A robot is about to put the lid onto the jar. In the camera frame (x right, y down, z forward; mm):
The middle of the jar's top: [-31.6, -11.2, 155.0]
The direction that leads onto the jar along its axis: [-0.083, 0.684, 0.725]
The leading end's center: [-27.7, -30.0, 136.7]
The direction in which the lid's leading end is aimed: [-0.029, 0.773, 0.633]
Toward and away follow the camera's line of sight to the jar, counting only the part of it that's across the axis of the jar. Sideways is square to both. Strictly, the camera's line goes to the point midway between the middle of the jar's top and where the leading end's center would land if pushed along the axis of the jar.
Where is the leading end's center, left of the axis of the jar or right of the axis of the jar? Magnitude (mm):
right, 2.0 mm
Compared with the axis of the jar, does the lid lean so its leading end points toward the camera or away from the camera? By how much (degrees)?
toward, 8 deg
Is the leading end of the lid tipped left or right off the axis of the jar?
right
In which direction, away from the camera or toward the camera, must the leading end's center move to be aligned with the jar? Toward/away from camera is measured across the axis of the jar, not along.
toward
